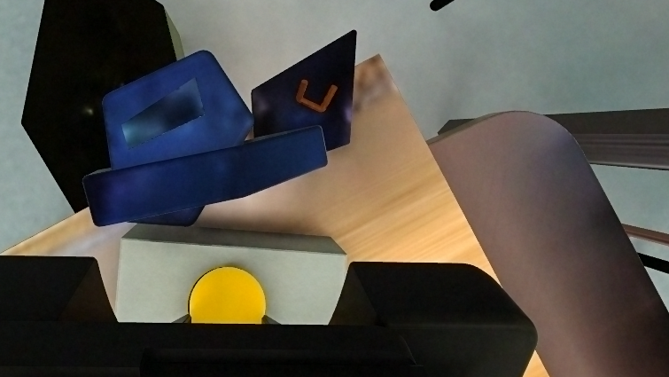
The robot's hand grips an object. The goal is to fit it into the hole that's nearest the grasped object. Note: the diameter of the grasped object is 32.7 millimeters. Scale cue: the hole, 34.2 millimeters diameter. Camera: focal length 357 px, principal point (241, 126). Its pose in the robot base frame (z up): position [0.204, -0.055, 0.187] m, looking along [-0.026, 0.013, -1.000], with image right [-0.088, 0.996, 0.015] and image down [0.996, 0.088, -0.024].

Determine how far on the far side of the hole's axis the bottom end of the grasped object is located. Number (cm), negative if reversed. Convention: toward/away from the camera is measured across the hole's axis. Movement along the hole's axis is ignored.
-0.2

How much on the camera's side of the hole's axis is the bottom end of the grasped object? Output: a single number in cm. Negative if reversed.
+0.2
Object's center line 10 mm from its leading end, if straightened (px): (227, 315)
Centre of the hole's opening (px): (226, 306)
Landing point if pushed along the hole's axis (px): (227, 302)

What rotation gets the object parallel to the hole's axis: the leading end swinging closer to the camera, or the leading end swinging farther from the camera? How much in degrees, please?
Farther, 1 degree

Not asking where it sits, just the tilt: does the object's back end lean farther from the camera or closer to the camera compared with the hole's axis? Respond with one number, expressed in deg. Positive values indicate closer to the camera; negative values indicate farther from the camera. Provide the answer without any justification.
-1
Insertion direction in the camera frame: [-0.01, 0.02, 1.00]

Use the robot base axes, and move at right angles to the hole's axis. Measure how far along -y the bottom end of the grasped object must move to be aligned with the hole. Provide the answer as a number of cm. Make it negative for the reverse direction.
0.0

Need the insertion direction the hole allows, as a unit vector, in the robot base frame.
[0.00, 0.00, -1.00]
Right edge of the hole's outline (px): (265, 307)

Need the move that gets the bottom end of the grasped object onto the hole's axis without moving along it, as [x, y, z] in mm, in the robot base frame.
[1.6, -0.3, 0.0]

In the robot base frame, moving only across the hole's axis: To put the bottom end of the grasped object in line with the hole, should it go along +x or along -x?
+x
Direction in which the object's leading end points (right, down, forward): [-0.01, 0.00, 1.00]
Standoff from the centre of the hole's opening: 0.2 cm
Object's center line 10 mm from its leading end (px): (227, 316)
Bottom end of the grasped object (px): (227, 304)

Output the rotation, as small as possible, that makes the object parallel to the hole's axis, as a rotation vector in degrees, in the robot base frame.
[0, -1, 0]
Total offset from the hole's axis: 0.2 cm
